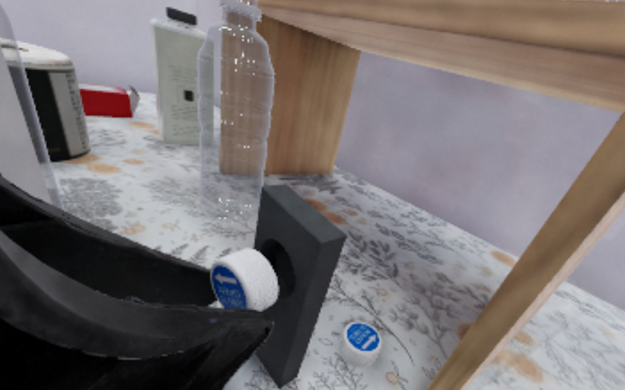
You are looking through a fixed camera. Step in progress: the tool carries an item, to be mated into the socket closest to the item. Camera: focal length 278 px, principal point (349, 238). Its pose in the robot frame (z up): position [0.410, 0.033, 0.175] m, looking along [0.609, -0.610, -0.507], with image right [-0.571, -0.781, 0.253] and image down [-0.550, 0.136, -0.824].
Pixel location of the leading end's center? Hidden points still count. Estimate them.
(257, 277)

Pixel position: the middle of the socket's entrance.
(276, 269)

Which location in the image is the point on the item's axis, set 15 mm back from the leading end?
(229, 290)

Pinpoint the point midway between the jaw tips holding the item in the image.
(250, 283)

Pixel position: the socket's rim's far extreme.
(263, 273)

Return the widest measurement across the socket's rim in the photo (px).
62 px

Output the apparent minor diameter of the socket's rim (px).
31 px

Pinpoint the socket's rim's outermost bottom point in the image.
(286, 298)

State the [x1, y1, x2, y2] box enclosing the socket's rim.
[260, 238, 295, 298]

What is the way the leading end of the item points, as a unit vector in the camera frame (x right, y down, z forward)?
[0.56, -0.30, 0.77]

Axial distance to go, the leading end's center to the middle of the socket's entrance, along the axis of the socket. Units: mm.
10.1 mm

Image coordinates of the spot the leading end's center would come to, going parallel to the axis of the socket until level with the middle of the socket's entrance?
(275, 271)

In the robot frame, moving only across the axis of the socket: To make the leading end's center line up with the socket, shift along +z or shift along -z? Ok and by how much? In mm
+z, 1.7 mm

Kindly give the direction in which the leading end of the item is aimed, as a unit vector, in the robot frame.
[0.32, -0.95, -0.01]

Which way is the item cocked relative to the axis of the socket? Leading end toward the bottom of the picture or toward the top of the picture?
Up

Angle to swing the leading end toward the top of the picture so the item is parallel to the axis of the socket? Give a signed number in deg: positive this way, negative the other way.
-7

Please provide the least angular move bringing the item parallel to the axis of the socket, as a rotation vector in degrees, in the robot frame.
[0, 0, -10]

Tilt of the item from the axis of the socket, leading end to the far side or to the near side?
Far side

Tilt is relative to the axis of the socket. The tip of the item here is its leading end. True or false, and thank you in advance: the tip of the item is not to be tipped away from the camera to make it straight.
True

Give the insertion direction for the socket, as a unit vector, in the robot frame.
[0.15, -0.99, 0.00]
